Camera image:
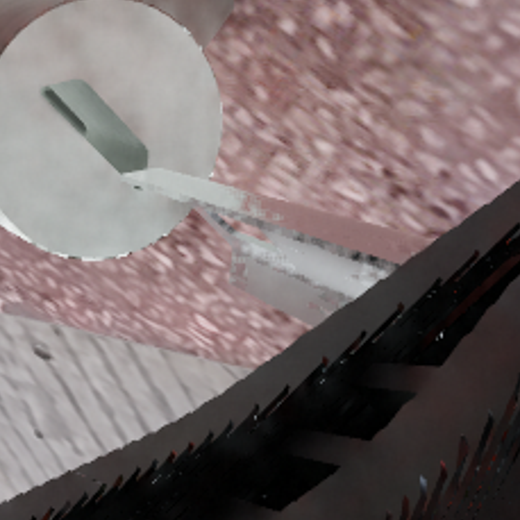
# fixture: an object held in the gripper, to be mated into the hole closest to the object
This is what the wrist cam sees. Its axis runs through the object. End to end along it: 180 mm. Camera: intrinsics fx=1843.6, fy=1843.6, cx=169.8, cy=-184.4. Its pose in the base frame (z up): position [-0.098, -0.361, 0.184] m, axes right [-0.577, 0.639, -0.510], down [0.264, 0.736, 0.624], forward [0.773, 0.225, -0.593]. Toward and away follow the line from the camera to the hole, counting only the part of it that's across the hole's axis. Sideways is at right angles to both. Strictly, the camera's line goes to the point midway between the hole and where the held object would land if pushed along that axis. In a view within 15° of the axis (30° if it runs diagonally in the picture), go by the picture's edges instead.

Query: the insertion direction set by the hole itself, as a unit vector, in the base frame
[0.94, 0.00, -0.34]
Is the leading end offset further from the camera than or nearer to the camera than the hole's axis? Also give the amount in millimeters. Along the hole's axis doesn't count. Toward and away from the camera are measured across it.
6 mm further
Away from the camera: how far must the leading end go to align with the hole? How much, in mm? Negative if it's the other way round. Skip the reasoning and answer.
-6
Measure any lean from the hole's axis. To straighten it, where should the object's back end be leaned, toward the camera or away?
It should be leaned away from the camera.
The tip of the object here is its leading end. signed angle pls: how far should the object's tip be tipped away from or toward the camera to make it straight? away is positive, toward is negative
-13°
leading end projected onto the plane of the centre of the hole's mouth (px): (121, 189)
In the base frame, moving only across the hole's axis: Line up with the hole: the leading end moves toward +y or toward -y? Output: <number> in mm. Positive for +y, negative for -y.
-9
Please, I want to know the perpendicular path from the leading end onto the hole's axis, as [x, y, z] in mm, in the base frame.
[-1.4, -8.9, -3.9]
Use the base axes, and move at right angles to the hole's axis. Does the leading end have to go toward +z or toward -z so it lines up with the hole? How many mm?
4 mm -z
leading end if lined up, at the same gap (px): (166, 150)
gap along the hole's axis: 26 mm
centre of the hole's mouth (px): (102, 127)
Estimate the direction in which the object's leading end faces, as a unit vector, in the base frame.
[0.89, 0.22, -0.40]
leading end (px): (187, 217)
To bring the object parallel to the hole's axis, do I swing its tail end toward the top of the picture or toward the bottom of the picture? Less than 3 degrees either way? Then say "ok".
ok
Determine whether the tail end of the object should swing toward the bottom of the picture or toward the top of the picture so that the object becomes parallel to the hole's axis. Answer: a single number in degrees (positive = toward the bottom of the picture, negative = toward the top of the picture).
1
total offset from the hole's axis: 10 mm
